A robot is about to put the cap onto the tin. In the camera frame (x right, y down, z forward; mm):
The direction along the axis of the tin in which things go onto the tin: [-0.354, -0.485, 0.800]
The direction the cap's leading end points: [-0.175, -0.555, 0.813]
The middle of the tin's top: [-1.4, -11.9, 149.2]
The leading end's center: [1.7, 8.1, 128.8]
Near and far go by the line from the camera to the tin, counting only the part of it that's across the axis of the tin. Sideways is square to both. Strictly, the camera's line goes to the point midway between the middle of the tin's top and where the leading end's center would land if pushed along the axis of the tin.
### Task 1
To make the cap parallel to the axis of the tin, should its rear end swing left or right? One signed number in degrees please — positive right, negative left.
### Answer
11

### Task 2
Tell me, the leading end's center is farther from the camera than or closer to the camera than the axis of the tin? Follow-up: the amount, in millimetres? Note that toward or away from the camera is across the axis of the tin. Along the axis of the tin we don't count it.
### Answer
farther, 2.0 mm

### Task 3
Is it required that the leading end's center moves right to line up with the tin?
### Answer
yes
